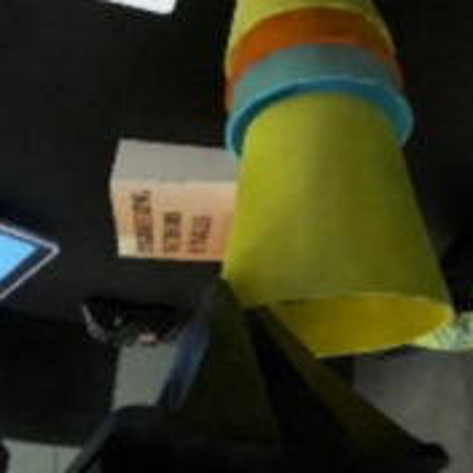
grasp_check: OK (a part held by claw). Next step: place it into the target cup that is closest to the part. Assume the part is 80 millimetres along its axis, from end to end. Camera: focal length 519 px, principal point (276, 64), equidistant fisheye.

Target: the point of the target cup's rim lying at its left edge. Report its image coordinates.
(232, 148)

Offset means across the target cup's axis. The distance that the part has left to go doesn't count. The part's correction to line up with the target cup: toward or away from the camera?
Away

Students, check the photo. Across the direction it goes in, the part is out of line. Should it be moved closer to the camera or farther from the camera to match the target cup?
Farther

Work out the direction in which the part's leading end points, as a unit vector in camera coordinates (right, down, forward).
[-0.01, -0.72, 0.69]

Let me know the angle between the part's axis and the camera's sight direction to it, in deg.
54

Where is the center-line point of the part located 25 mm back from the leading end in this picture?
(323, 188)

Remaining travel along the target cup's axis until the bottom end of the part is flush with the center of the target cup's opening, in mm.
3.2 mm

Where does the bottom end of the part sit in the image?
(319, 134)

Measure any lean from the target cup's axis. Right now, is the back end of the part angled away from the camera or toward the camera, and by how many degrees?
Toward the camera, 3 degrees

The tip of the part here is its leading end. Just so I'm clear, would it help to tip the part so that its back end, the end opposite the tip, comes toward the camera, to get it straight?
No

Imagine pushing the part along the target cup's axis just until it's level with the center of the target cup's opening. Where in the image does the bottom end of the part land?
(318, 128)

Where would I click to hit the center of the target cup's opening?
(320, 137)

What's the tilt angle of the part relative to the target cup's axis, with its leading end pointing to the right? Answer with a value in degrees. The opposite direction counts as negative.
2

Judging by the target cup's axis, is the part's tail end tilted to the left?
Yes
